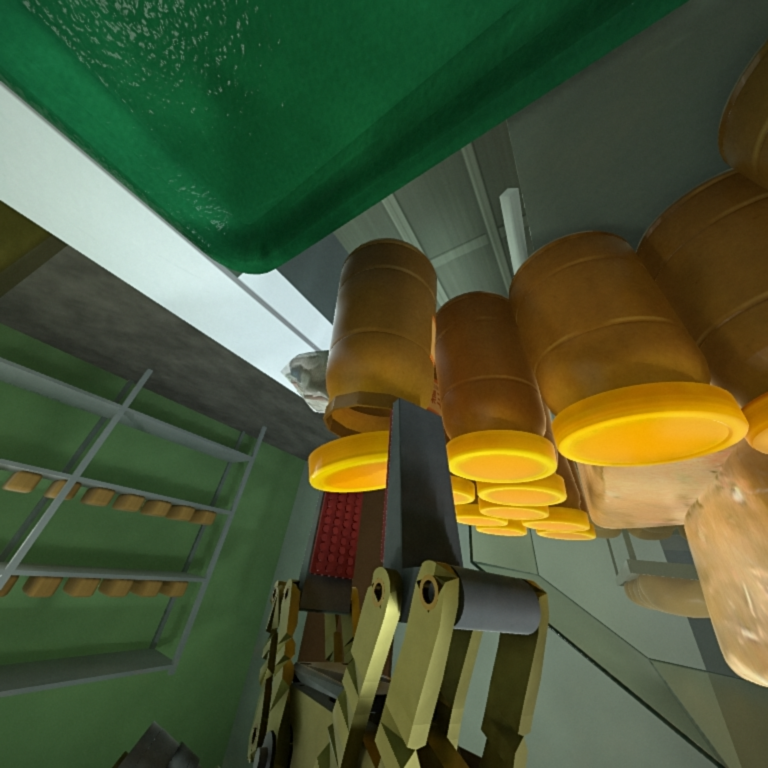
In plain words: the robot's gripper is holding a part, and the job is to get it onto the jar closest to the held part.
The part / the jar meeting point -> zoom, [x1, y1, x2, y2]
[270, 340, 450, 520]
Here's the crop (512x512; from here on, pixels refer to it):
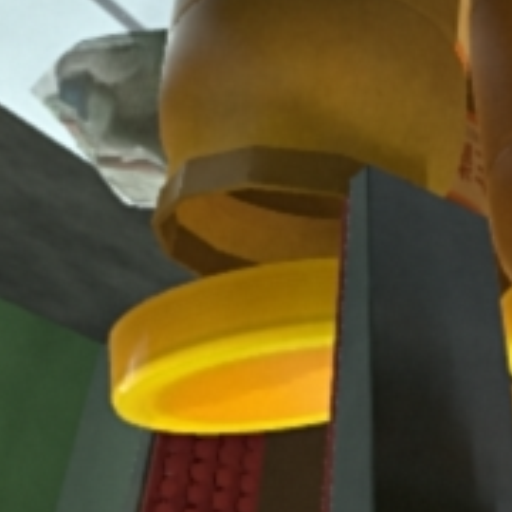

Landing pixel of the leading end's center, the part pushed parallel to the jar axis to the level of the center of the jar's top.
(297, 258)

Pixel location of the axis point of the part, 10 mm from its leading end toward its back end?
(294, 386)

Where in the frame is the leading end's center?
(287, 327)

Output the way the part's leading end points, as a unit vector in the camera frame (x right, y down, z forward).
[-0.14, -0.84, 0.52]

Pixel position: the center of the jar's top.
(296, 255)

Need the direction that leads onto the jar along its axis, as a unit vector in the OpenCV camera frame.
[0.12, -0.83, 0.54]

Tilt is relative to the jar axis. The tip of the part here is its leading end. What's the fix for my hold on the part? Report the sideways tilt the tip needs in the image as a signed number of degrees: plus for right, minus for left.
15°

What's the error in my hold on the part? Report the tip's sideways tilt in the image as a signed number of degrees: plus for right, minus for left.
-15°

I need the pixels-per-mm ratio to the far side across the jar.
2.2
